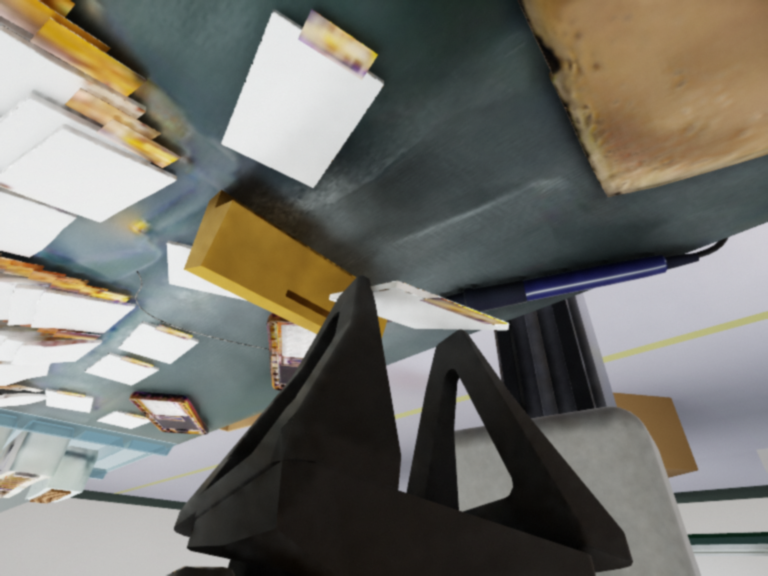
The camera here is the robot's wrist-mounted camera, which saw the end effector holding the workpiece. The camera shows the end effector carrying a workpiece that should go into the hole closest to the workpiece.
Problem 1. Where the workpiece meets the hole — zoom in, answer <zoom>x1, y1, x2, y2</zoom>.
<zoom>220, 170, 600, 550</zoom>
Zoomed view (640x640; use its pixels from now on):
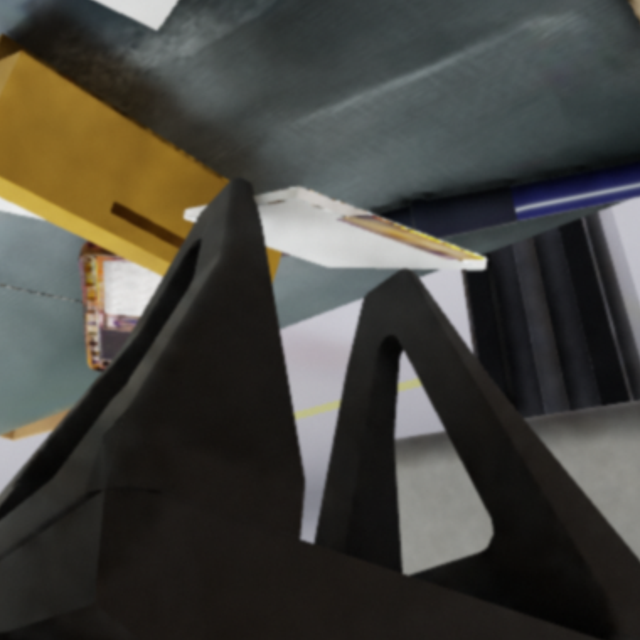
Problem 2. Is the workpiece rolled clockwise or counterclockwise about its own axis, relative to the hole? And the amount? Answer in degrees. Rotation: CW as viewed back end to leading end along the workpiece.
6 deg counterclockwise
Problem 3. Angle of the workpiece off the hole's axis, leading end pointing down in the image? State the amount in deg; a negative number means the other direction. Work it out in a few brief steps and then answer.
Leading end at [259, 239]
50 mm back along its center line: [374, 235]
If it were straight, that would be at [431, 239]
The difference has a component of 3.6 px up in the image
At about 5.27 px/mm, that's 3.6 / 5.27 = 0.7 mm
Its back end leans asin(0.7 / 50) = 1° that way, so its leading end points down in the image
So: 1
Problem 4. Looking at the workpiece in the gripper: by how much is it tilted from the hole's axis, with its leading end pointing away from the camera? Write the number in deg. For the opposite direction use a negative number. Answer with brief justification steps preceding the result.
If it were straight, the workpiece would be seen about 43° from end-on
It's seen about 25° from end-on
Its back end leans 43 - 25 = 18° towards the camera, so its leading end points away from the camera
So: 18
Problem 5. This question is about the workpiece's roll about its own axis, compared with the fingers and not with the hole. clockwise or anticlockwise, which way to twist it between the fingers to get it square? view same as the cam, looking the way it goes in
clockwise
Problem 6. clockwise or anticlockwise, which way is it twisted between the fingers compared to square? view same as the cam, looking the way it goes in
anticlockwise
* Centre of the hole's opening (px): [171, 238]
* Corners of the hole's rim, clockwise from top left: [114, 200], [225, 261], [221, 271], [109, 212]
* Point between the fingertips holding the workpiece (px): [312, 241]
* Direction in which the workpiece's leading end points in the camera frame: [-0.44, 0.06, 0.89]
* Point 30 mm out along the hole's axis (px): [240, 238]
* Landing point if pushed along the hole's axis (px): [172, 239]
